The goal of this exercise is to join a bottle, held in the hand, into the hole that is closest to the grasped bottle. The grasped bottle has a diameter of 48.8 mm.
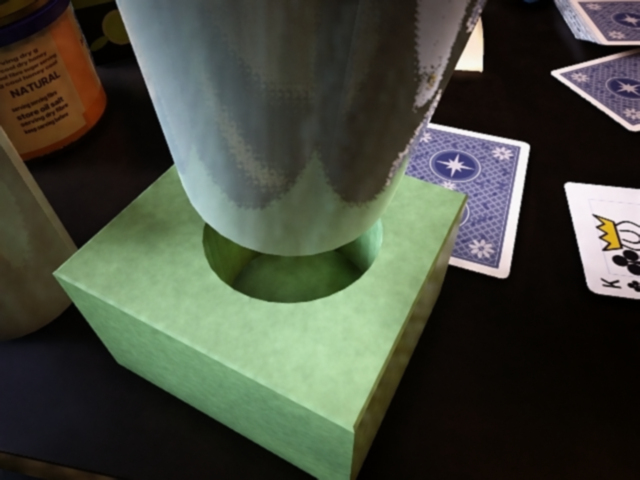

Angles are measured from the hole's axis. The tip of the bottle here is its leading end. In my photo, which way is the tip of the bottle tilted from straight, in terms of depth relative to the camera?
Away from the camera
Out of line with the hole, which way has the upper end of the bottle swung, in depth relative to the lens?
Toward the lens
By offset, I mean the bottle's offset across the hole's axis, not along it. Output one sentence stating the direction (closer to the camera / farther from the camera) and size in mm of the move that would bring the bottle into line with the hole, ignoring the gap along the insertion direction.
Move it 6.3 mm farther from the camera.
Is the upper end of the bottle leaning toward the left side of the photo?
No
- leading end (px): [291, 153]
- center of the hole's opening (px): [292, 227]
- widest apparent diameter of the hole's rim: 180 px
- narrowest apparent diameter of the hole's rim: 133 px
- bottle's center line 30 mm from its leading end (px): [296, 52]
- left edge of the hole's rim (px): [202, 235]
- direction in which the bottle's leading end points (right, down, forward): [-0.08, 0.39, 0.92]
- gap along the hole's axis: 31.3 mm
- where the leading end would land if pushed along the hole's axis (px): [298, 244]
